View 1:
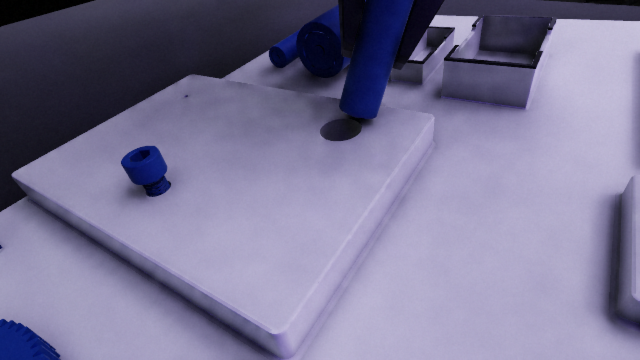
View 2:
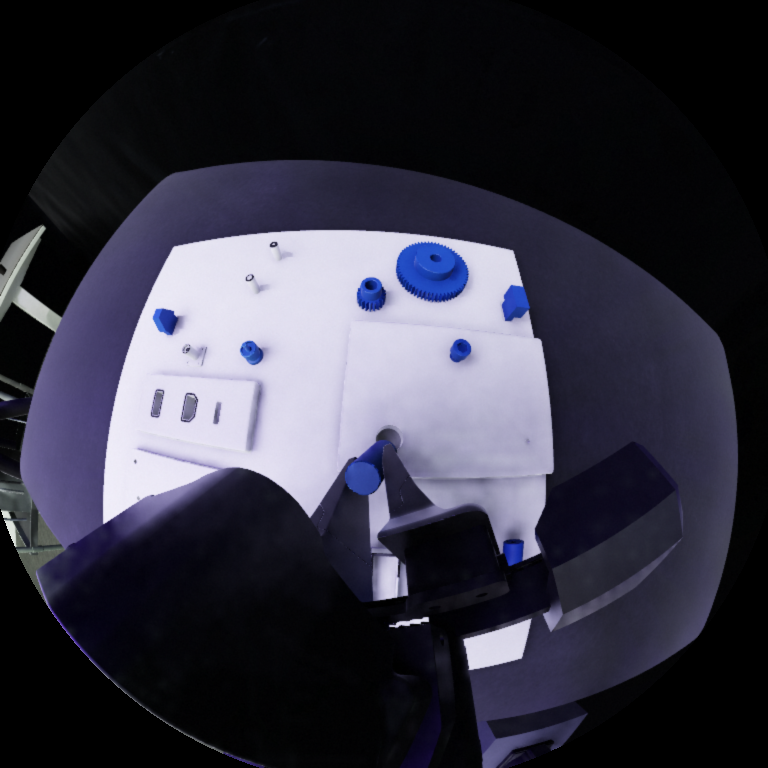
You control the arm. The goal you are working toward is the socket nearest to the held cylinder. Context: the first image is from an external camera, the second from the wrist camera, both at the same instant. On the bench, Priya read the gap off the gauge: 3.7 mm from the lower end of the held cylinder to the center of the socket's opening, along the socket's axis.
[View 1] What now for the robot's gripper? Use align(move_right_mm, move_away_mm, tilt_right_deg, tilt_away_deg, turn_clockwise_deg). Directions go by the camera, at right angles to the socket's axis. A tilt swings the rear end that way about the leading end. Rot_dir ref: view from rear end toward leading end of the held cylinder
align(-7.6, -6.2, -20, -9, 0)

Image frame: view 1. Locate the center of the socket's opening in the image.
(340, 129)

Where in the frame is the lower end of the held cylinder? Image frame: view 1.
(357, 111)

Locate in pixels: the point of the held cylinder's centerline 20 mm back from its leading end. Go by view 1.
(371, 62)

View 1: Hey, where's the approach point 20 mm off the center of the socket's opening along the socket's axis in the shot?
(335, 83)

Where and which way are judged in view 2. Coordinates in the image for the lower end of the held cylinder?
(384, 452)

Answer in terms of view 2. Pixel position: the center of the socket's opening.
(389, 438)

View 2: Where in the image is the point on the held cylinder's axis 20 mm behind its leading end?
(376, 461)

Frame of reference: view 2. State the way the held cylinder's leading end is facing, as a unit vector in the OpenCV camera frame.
[0.19, 0.01, 0.98]

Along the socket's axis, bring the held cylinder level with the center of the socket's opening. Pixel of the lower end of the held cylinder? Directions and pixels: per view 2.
(383, 453)

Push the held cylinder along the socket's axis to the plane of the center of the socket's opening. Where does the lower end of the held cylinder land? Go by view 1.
(358, 119)

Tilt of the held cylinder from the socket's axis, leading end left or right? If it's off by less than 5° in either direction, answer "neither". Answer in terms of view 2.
Right
